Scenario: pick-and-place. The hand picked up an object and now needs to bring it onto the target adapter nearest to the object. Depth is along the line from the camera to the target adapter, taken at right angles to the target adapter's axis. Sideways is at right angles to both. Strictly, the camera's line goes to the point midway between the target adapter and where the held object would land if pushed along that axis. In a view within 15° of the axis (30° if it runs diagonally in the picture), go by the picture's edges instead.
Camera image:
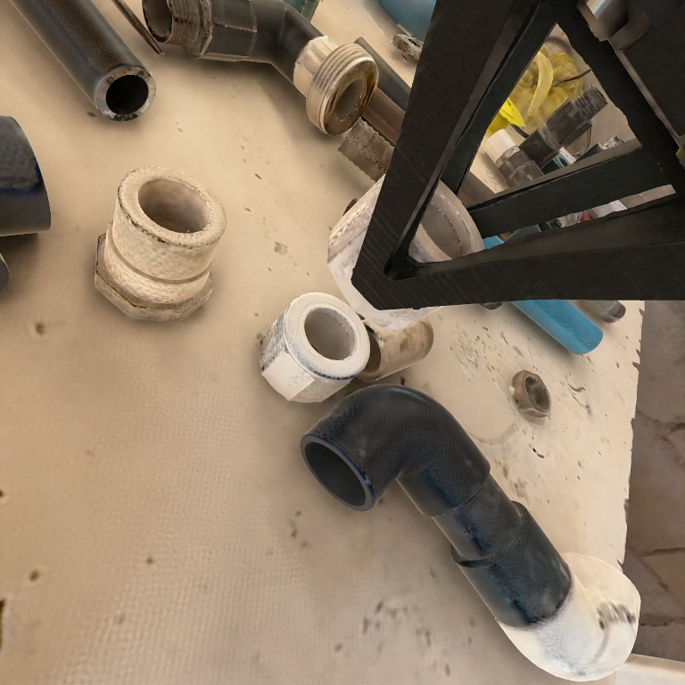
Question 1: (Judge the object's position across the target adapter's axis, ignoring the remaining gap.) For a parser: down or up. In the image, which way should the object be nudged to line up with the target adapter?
down
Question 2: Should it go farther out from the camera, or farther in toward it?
Farther out from the camera, 2.2 mm.
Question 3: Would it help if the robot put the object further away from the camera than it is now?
Yes
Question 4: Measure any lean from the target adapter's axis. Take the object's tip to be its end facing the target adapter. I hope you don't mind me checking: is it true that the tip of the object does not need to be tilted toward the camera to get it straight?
Yes
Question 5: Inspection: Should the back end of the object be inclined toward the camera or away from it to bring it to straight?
The back end should be inclined 2° toward the camera.
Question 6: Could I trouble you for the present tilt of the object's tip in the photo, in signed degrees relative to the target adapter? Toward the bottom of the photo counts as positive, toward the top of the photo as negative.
-6°
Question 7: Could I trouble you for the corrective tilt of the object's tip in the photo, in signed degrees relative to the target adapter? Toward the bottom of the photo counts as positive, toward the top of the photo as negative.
+6°
